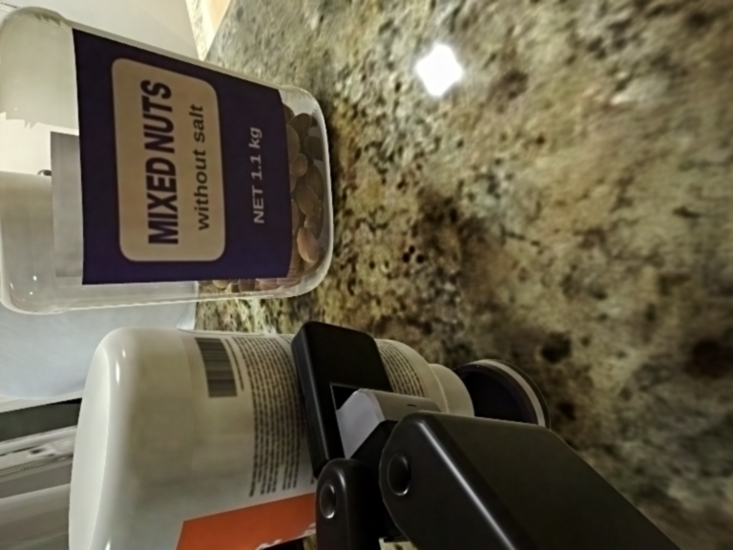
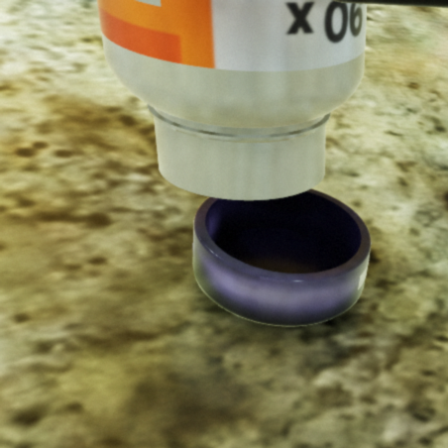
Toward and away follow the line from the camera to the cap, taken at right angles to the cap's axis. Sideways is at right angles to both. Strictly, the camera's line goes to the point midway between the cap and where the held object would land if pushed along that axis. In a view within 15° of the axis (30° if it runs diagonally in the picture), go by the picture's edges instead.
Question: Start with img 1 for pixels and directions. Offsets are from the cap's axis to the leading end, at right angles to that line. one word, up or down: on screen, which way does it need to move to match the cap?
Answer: down

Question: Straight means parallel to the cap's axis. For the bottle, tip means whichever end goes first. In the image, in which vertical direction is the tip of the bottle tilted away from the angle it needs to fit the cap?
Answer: Down

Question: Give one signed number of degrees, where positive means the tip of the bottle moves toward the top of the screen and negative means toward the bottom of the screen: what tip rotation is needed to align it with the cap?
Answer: 9

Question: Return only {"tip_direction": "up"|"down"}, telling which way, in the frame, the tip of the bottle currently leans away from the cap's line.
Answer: {"tip_direction": "down"}

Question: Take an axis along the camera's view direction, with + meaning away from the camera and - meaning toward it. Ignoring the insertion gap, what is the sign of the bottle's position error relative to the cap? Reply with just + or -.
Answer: +
